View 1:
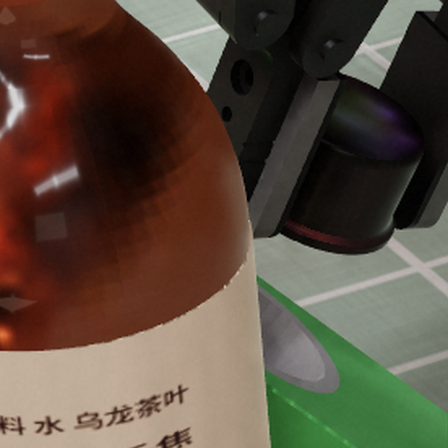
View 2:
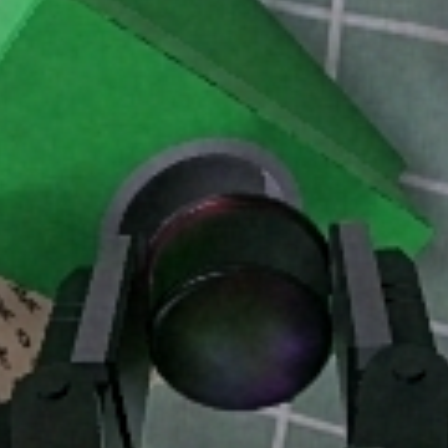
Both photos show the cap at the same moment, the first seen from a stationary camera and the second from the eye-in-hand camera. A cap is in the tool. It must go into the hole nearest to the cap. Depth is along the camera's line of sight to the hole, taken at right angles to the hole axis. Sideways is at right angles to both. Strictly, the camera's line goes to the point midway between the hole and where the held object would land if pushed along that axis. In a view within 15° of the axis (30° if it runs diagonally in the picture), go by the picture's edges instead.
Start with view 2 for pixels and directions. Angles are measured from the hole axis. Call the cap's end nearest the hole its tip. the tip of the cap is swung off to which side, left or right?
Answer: right

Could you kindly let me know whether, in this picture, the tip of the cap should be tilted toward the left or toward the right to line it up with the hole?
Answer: The tip should be tilted toward the left.

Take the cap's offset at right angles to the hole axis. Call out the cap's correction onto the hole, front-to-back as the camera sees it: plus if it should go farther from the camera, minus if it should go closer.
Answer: +6 mm

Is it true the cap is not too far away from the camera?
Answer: Yes

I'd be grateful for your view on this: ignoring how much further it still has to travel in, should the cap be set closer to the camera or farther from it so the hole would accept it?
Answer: farther
